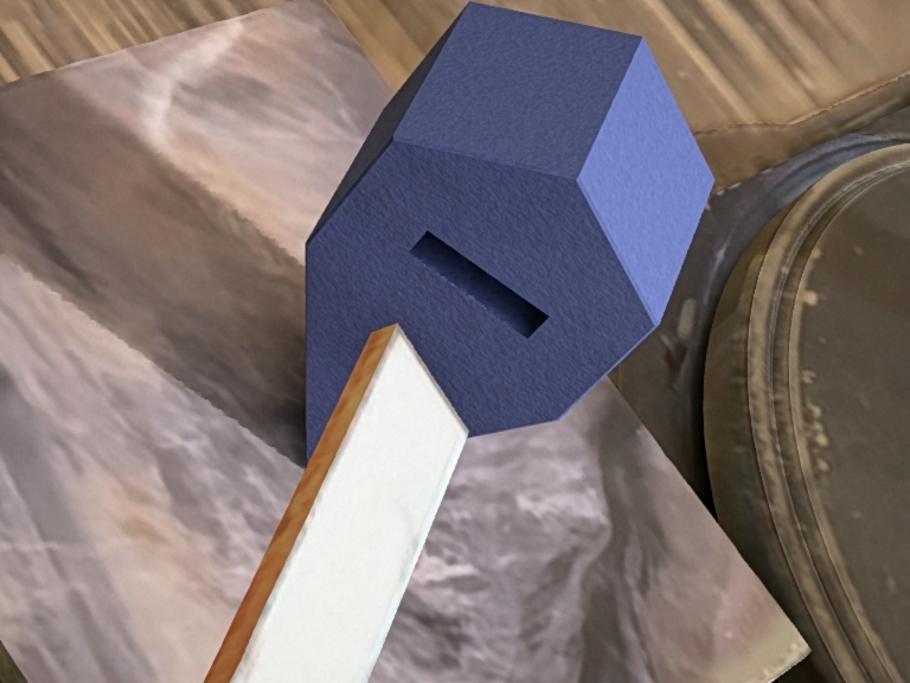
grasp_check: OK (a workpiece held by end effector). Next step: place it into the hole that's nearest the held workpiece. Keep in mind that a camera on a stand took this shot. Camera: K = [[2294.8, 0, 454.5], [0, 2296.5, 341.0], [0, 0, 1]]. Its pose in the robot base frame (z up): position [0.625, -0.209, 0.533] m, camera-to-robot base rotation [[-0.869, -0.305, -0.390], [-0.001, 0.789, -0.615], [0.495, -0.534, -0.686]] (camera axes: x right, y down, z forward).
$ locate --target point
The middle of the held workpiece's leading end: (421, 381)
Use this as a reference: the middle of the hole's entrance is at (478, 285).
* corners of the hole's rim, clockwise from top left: (427, 230), (549, 316), (527, 338), (406, 253)
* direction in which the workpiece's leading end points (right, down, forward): [0.26, -0.60, 0.76]
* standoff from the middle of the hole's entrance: 27.4 mm
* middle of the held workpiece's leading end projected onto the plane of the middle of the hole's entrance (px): (464, 293)
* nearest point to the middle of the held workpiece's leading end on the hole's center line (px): (435, 373)
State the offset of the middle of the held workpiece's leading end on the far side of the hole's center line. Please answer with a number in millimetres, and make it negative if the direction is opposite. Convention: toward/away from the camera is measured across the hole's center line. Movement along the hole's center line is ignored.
3.7
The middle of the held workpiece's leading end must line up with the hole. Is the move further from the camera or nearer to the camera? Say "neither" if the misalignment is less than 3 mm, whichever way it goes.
nearer
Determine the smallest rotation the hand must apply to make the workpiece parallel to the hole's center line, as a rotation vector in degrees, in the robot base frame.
[-4, 2, -1]
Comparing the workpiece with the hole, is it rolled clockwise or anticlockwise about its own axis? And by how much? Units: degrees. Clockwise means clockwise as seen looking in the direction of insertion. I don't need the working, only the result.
26.7 degrees clockwise
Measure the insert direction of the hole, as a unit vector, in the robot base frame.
[-0.35, -0.94, 0.00]
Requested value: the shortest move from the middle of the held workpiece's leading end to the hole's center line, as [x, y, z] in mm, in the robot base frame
[-0.9, 0.3, 4.0]
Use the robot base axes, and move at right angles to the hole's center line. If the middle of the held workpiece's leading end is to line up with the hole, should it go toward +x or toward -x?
-x
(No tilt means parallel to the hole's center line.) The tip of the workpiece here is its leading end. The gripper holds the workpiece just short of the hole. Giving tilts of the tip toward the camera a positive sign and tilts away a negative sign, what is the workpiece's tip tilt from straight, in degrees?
-4.1°
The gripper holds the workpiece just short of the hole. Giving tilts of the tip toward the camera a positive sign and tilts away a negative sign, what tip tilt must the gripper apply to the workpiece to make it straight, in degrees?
+4.1°
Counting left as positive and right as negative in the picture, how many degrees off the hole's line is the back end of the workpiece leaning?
-1.6°
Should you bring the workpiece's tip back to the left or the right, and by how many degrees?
The right, 1.6°
